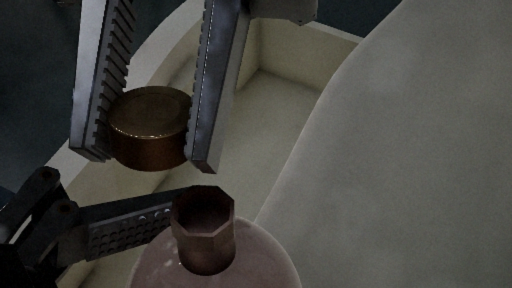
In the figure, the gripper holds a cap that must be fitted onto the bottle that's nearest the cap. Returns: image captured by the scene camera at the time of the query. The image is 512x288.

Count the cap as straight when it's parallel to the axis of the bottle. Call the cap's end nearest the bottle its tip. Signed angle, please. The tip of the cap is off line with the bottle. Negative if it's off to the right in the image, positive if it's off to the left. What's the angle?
3.2°
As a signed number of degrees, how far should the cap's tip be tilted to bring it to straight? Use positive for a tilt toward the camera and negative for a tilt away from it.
-9.6°
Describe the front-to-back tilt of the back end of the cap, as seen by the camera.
Leaning away from the camera
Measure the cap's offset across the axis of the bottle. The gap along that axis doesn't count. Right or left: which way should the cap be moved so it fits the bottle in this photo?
right
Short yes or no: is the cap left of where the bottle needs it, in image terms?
Yes
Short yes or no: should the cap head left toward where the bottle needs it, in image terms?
No
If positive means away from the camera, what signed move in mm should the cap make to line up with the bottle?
-11.1 mm
